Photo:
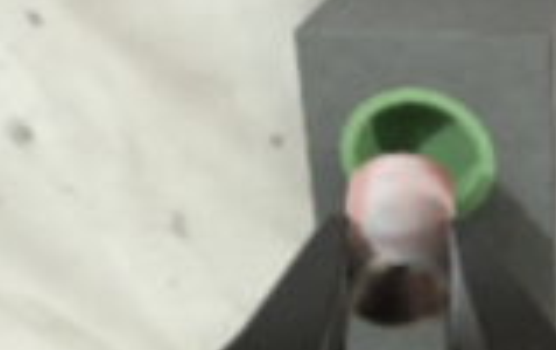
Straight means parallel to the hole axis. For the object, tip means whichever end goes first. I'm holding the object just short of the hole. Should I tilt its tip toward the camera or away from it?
Away from the camera.
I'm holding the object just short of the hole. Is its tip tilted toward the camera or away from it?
Toward the camera.
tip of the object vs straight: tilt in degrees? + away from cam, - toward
-10°
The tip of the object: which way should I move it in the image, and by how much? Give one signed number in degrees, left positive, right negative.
-17°
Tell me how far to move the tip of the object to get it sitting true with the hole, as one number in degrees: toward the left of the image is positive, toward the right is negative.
-17°
